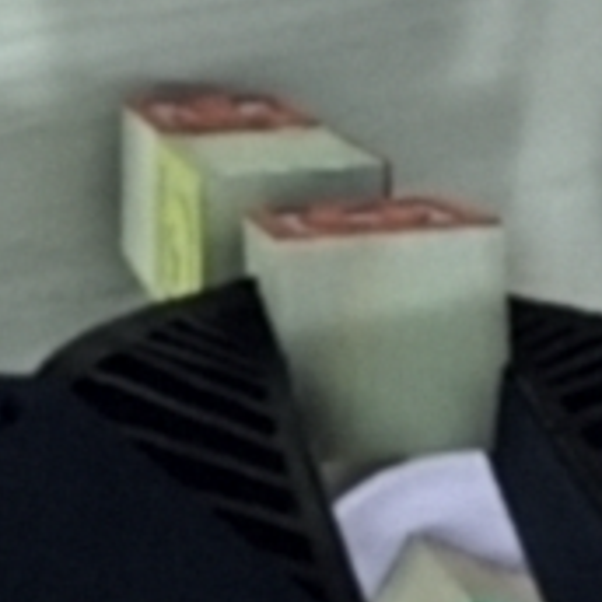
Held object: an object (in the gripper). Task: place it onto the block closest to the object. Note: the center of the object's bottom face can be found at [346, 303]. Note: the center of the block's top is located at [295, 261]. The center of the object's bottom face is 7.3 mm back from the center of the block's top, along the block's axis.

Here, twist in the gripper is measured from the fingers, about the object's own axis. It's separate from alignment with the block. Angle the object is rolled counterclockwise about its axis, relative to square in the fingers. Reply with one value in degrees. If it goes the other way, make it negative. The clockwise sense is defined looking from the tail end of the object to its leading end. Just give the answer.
6

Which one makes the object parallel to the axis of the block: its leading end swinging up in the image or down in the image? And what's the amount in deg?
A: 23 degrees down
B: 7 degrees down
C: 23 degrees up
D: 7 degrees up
D

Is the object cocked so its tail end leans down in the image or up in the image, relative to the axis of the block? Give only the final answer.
Up

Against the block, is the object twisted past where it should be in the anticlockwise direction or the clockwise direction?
anticlockwise

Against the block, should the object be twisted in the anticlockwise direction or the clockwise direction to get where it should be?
clockwise

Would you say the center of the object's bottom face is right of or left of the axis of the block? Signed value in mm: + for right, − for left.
5.7

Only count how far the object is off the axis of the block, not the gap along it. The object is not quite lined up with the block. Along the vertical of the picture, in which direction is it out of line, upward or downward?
Downward

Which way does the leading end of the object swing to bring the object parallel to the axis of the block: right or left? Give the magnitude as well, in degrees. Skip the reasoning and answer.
Left, 7 degrees
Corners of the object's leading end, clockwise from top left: [242, 210], [439, 195], [448, 394], [254, 408]
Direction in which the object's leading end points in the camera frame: [0.01, -0.11, 0.99]
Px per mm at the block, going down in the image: 6.3
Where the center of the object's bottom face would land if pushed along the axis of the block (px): [330, 288]
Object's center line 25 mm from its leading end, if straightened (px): [411, 360]
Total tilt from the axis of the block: 10 degrees
